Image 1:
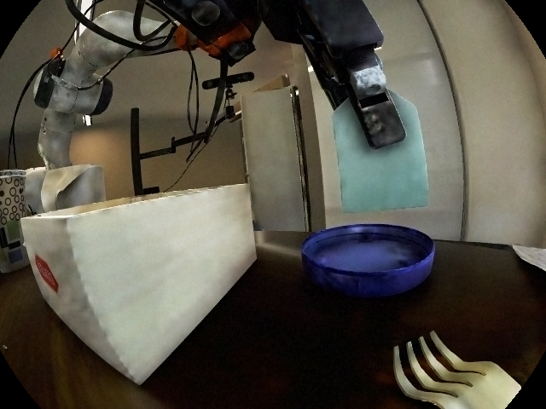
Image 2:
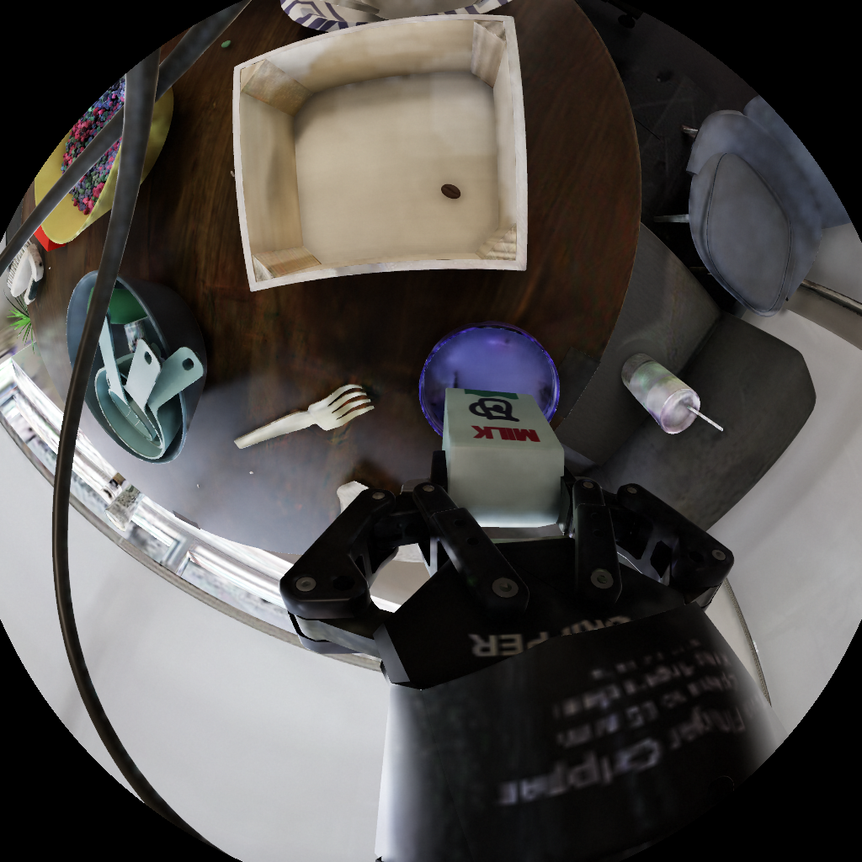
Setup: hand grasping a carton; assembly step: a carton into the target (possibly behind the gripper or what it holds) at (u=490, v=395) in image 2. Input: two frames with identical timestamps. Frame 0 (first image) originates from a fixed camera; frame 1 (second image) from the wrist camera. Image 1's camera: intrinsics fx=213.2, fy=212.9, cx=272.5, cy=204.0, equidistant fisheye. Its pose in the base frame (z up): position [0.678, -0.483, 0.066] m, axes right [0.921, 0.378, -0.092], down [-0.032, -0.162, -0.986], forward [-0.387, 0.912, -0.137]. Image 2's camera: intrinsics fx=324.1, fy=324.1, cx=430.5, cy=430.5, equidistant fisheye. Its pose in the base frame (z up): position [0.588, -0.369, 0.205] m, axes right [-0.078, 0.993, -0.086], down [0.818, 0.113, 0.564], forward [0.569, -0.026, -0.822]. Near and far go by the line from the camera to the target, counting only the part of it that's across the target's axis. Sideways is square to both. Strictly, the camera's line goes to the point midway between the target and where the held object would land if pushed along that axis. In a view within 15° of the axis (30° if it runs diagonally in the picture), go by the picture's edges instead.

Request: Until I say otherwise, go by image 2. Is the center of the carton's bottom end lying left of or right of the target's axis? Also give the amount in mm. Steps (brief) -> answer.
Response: Leading end at (485, 427), target at (490, 395)
Gap along the axis ≈ 25.7 mm
Pushed straight in, it lands at (483, 406)
Its miss has a component of 8.3 px left
Scale that way ≈ 1.5 px/mm
Offset = 8.3 / 1.5 = 5.5 mm
So: left, 5.5 mm
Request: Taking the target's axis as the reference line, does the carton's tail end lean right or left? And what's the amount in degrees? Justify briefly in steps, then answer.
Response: Leading end at (485, 427)
50 mm back along its center line: (496, 483)
If it were straight, that would be at (490, 485)
The difference has a component of 6.8 px right
At about 2.09 px/mm, that's 6.8 / 2.09 = 3.3 mm
Its tail end leans asin(3.3 / 50) = 4° that way, so its leading end points left
So: right, 4°
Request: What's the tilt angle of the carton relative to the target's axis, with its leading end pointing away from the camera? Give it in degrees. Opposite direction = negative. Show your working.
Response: Leading end at (485, 427)
50 mm back along its center line: (496, 483)
If it were straight, that would be at (490, 485)
The difference has a component of 1.8 px toward the camera
At about 1.5 px/mm, that's 1.8 / 1.5 = 1.2 mm
Its tail end leans asin(1.2 / 50) = 1° that way, so its leading end points away from the camera
So: 1
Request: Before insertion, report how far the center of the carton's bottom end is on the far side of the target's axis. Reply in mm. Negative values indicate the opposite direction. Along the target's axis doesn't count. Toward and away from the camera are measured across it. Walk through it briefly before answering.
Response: Image 2: leading end at (485, 427), target at (490, 395)
Image 1: leading end at (381, 205), target at (368, 241)
Let g be the gap along the axis, d the offset away from image 2's camera, and s the offset to the right in image 2
s ≈ -5.5 mm
In image 2 it looks 18.5 mm out along the axis: 0.48 g + 0.88 d + 0.02 s = 18.5
In image 1 it looks 23.3 mm out along the axis: 0.95 g + 0.11 d + 0.31 s = 23.3
Solving: g = 25.5 mm, d = 7.2 mm
So: 7.2
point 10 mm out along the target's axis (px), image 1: (368, 227)
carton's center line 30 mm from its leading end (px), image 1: (377, 158)
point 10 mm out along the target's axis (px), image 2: (491, 403)
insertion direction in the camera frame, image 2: [0.09, -0.56, 0.82]
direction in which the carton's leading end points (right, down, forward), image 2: [0.03, -0.54, 0.84]
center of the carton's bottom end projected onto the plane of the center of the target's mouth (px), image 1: (380, 243)
